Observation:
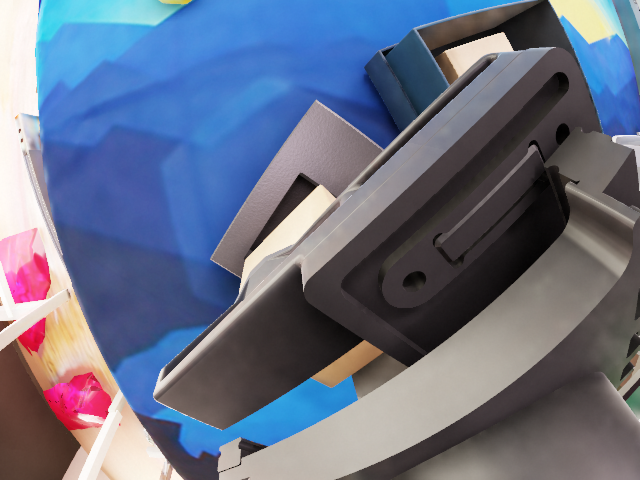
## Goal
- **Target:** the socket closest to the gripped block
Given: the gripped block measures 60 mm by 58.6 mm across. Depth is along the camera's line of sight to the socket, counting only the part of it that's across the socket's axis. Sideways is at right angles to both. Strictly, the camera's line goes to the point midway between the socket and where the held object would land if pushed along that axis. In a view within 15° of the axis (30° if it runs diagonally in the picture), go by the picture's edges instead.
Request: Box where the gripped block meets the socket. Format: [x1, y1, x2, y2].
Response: [210, 140, 440, 370]
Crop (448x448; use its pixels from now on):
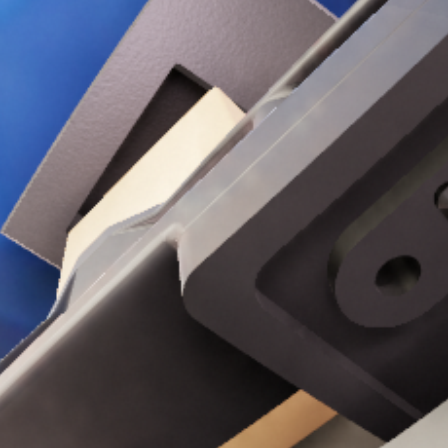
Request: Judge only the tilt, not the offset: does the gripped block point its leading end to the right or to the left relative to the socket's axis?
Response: Right
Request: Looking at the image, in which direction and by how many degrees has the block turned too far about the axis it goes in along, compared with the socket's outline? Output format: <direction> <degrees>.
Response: clockwise 9
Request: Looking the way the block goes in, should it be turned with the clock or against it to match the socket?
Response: Against it
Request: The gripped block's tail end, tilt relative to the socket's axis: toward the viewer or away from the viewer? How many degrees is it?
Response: 11° away
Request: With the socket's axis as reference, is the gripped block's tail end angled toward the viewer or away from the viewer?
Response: Away
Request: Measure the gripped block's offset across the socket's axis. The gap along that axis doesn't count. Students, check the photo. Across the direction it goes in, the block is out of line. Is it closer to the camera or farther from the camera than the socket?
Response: Farther
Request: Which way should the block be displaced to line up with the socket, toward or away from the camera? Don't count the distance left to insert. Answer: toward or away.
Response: toward
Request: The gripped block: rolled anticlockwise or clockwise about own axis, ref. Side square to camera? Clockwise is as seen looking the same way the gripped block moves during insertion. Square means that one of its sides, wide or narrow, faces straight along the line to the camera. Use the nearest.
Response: Anticlockwise
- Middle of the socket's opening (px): (201, 201)
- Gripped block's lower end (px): (211, 225)
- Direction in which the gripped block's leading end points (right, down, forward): [-0.12, -0.43, 0.89]
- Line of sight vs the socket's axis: 14°
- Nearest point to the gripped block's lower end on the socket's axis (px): (207, 211)
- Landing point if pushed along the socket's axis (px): (205, 214)
